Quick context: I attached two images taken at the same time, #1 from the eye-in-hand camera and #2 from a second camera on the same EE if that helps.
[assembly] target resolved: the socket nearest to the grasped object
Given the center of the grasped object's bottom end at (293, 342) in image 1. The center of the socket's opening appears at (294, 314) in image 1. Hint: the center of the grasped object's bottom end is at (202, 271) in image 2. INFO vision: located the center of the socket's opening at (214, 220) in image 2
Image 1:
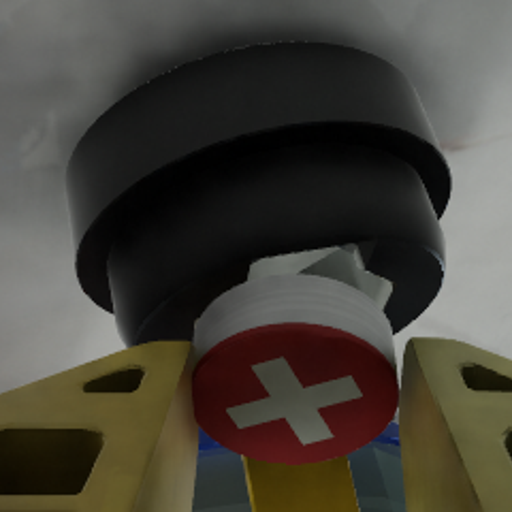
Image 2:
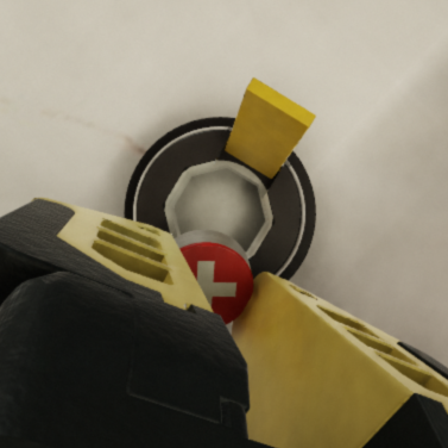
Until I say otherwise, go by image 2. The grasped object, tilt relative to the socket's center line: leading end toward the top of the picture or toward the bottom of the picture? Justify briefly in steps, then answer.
Leading end at (202, 271)
10 mm back along its center line: (205, 293)
If it were straight, that would be at (200, 276)
The difference has a component of 17.8 px toward the bottom of the picture
At about 4.6 px/mm, that's 17.8 / 4.6 = 3.9 mm
Its back end leans asin(3.9 / 10) = 23° that way, so its leading end points toward the top of the picture
=> up
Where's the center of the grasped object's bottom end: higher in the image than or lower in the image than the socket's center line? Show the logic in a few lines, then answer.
Leading end at (202, 271), socket at (214, 220)
Gap along the axis ≈ 8.3 mm
Pushed straight in, it lands at (204, 268)
Its miss has a component of 48.4 px toward the bottom of the picture
Scale that way ≈ 4.02 px/mm
Offset = 48.4 / 4.02 = 12.0 mm
=> lower
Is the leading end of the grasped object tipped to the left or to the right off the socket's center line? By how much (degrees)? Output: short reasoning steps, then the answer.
Leading end at (202, 271)
10 mm back along its center line: (205, 293)
If it were straight, that would be at (200, 276)
The difference has a component of 4.3 px to the right
At about 4.61 px/mm, that's 4.3 / 4.61 = 0.9 mm
Its back end leans asin(0.9 / 10) = 5° that way, so its leading end points to the left
=> left, 5°
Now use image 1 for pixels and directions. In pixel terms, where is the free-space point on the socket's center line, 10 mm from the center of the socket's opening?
(315, 389)
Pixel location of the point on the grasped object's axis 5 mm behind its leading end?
(293, 379)
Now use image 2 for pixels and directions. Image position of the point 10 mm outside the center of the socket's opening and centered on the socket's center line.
(213, 220)
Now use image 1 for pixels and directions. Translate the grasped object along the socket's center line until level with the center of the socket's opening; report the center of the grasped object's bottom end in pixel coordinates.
(275, 276)
